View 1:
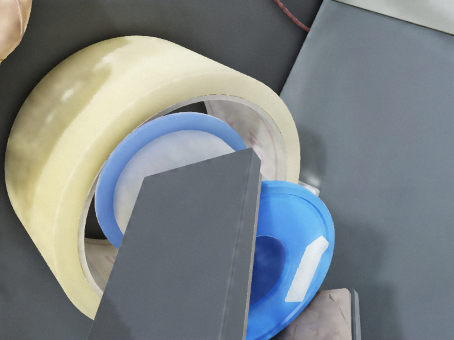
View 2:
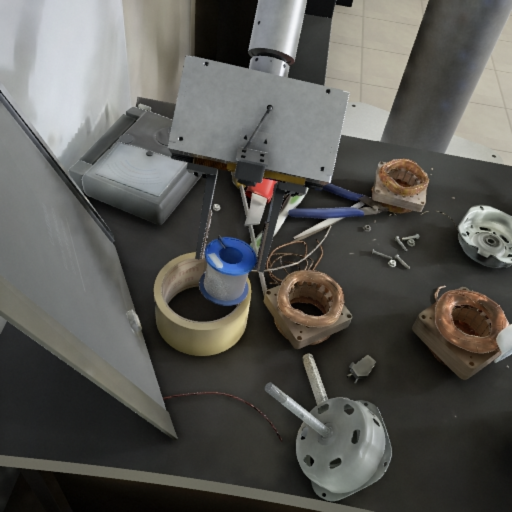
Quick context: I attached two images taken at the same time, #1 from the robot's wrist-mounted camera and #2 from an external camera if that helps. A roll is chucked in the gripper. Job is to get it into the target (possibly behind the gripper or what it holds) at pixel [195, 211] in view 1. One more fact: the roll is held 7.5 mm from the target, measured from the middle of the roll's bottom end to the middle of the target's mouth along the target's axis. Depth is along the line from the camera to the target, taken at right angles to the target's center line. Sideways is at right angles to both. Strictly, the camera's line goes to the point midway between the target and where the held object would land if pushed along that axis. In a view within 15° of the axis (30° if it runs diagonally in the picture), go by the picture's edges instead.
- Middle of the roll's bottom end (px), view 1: [176, 188]
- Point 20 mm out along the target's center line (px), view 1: [230, 241]
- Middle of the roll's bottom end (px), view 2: [223, 286]
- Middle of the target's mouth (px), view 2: [203, 288]
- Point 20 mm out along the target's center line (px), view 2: [203, 276]
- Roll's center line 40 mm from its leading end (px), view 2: [230, 258]
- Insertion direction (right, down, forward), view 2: [-0.10, 0.65, 0.76]
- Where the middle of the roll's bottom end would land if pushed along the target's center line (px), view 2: [223, 291]
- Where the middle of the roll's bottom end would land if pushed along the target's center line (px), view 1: [164, 178]
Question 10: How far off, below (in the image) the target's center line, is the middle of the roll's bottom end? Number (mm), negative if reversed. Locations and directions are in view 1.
-1
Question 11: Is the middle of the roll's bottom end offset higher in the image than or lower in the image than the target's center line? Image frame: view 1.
Higher
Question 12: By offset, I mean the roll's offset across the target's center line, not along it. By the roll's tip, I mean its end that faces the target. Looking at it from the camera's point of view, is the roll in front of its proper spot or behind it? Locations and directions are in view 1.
front
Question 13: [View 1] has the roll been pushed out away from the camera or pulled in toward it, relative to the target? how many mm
pulled in toward the camera, 20 mm
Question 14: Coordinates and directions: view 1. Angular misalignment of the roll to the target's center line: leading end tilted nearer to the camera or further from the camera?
Further
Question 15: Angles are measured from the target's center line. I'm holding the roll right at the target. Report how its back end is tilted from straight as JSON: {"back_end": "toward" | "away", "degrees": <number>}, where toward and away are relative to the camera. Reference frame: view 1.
{"back_end": "toward", "degrees": 5}
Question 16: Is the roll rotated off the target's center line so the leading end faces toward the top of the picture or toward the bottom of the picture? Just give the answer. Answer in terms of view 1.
Up
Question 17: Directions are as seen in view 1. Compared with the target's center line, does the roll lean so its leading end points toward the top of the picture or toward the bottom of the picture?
Up
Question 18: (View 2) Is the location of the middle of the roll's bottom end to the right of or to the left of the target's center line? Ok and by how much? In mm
Right, 20 mm
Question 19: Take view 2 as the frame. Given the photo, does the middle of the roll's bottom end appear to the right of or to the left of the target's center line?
Right
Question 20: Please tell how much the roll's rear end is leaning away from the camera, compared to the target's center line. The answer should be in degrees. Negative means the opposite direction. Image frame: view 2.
6
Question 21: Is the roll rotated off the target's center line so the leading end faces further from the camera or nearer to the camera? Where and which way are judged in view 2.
Nearer
